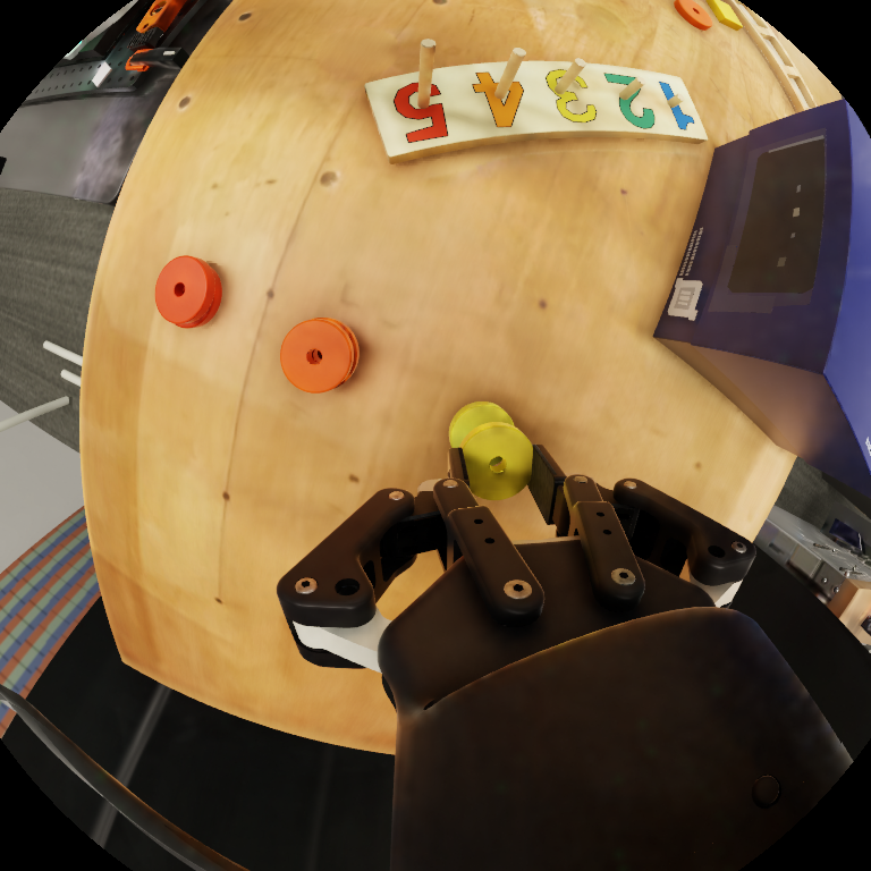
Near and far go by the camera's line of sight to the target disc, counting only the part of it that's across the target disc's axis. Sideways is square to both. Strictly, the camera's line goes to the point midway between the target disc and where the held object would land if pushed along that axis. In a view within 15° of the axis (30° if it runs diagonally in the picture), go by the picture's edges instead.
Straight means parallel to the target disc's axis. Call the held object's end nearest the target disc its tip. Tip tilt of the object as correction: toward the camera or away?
As correction, the tip should be tilted 5° toward the camera.
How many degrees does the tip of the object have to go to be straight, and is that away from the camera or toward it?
5°, toward the camera
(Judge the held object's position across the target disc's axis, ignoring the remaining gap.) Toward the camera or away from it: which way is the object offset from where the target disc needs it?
Away
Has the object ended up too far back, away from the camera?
Yes
